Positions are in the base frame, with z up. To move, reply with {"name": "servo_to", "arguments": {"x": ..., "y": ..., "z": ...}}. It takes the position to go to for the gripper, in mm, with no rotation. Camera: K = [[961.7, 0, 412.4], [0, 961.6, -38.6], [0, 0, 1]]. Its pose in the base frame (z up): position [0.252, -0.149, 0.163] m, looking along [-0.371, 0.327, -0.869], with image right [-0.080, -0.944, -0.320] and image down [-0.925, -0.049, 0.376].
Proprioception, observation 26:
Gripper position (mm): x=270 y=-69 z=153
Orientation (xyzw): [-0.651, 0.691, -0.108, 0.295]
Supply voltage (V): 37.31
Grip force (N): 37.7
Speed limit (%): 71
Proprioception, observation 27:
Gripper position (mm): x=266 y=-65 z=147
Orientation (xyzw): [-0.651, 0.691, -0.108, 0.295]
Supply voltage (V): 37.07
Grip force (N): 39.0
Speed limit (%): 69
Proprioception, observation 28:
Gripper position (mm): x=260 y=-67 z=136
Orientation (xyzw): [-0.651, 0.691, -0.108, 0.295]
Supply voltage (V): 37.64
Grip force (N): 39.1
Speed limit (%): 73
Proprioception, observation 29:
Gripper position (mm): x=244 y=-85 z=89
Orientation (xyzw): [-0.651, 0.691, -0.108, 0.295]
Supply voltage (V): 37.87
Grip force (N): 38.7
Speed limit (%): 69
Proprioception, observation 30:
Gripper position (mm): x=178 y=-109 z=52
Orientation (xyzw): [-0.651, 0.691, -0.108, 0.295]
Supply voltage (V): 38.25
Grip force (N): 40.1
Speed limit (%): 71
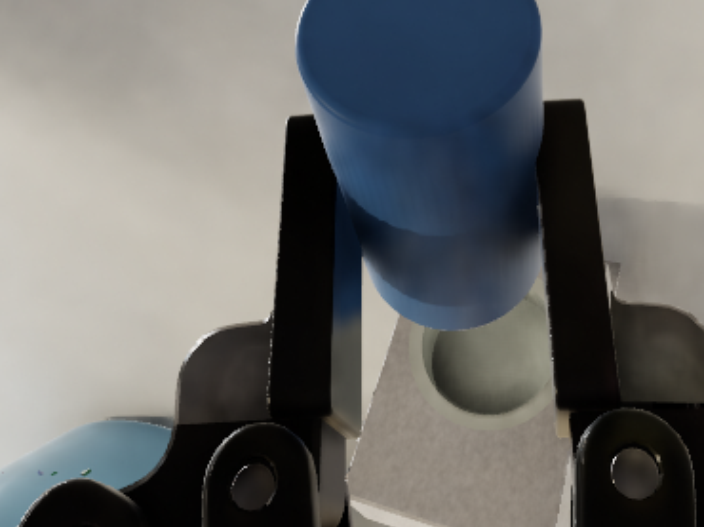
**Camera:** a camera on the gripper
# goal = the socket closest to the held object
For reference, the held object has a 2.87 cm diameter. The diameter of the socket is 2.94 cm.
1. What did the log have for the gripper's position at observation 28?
x=260 y=-67 z=136
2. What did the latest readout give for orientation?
[-0.651, 0.691, -0.108, 0.295]
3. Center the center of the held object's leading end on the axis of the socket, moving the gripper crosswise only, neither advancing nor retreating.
{"name": "servo_to", "arguments": {"x": 181, "y": -103, "z": 47}}
